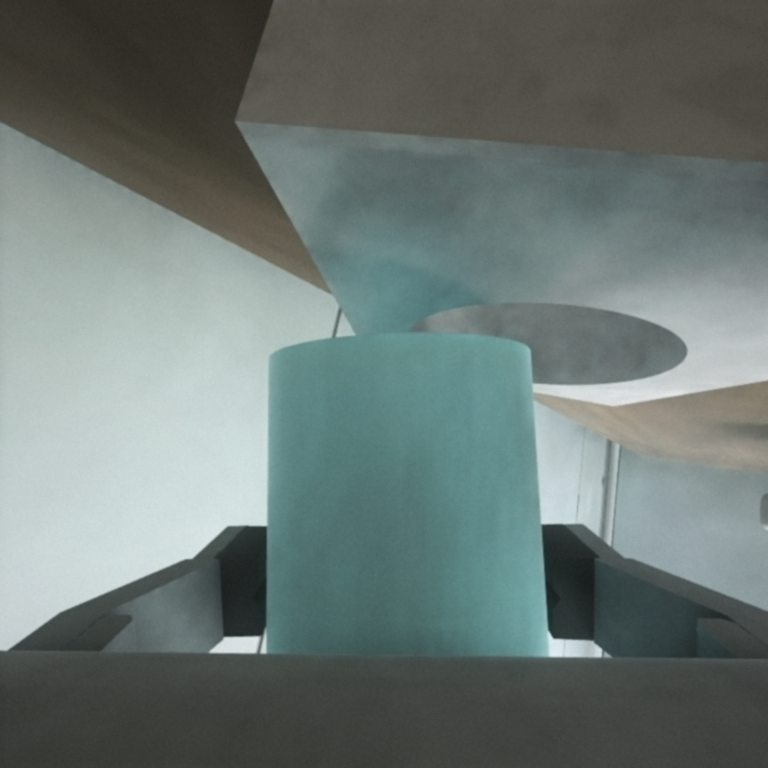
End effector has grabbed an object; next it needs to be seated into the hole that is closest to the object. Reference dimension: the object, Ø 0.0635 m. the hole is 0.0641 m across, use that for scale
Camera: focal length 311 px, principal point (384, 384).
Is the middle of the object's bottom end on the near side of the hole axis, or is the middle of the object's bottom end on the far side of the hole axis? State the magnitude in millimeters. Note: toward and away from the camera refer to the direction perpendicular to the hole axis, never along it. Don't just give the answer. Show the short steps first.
Leading end at (397, 361), hole at (523, 355)
Gap along the axis ≈ 9.1 mm
Pushed straight in, it lands at (403, 329)
Its miss has a component of 11.3 px to the near side
Scale that way ≈ 1.2 px/mm
Offset = 11.3 / 1.2 = 9.4 mm
=> Near side, 9.4 mm
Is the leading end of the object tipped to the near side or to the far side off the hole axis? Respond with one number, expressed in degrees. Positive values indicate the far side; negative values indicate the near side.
-7
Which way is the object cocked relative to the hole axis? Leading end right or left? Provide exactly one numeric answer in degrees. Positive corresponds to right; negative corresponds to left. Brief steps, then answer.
Leading end at (397, 361)
50 mm back along its center line: (402, 560)
If it were straight, that would be at (356, 562)
The difference has a component of 41.3 px right
At about 4.1 px/mm, that's 41.3 / 4.1 = 10.1 mm
Its back end leans asin(10.1 / 50) = 12° that way, so its leading end points left
=> -12
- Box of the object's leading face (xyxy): [268, 331, 530, 375]
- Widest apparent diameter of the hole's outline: 279 px
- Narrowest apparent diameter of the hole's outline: 81 px
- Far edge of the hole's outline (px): (503, 379)
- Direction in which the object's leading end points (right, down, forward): [-0.02, -1.00, 0.08]
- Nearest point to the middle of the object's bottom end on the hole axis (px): (519, 388)
